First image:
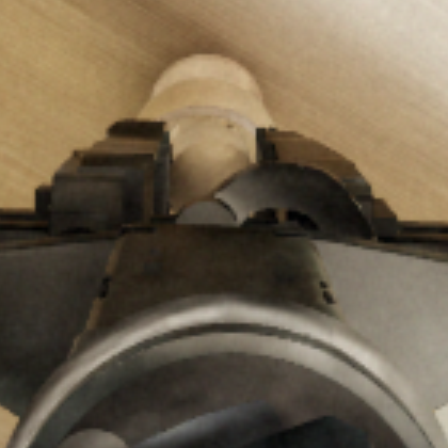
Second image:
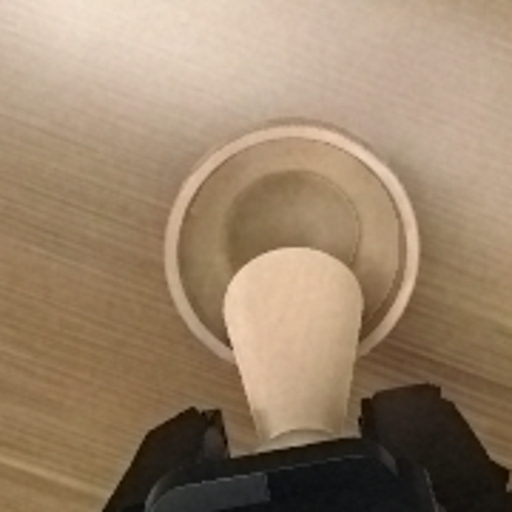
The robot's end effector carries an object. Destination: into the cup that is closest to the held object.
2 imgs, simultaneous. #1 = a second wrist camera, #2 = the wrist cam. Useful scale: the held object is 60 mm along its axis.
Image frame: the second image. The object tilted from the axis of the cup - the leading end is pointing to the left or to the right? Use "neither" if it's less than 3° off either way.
neither

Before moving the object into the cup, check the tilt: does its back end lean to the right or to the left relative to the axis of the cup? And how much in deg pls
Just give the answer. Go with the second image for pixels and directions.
1° right

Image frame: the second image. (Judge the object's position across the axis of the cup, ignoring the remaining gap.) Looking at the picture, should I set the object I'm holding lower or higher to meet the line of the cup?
higher

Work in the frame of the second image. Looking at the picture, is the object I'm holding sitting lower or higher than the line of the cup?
lower

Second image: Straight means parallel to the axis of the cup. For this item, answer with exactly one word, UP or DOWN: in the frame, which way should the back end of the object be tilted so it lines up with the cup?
UP

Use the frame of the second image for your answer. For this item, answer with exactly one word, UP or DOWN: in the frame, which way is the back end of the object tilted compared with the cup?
DOWN
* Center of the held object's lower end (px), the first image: (207, 166)
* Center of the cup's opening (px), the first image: (202, 182)
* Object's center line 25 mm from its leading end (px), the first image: (209, 174)
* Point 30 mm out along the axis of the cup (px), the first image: (199, 241)
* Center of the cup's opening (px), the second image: (293, 251)
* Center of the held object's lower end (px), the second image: (293, 306)
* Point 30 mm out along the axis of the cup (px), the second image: (294, 278)
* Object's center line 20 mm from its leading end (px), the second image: (297, 374)
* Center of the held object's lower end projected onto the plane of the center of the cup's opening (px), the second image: (293, 299)
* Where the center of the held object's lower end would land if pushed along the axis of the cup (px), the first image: (208, 155)

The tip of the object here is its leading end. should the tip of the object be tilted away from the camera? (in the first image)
no

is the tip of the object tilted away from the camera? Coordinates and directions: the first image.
yes
